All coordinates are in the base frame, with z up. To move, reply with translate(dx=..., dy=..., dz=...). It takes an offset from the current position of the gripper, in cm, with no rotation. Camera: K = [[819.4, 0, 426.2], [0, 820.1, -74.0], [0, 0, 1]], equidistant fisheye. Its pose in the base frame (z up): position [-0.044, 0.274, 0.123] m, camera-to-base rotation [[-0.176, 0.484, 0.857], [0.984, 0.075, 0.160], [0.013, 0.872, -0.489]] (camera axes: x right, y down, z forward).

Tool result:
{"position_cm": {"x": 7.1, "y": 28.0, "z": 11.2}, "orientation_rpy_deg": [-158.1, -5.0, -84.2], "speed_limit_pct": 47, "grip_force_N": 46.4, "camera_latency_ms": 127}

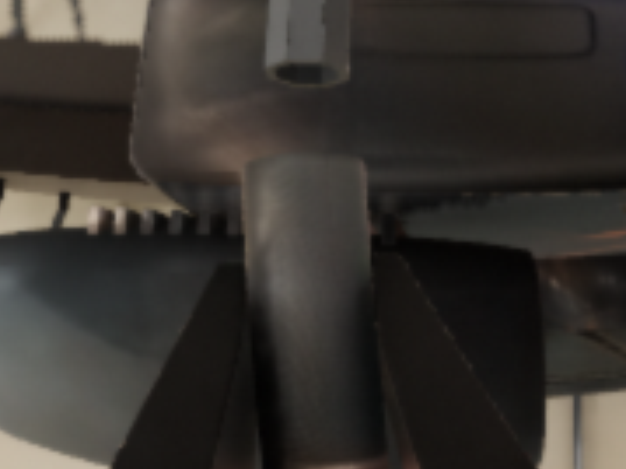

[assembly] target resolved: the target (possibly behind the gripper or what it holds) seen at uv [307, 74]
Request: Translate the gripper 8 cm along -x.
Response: translate(dx=-8.0, dy=0.0, dz=0.0)
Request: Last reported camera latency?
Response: 127 ms
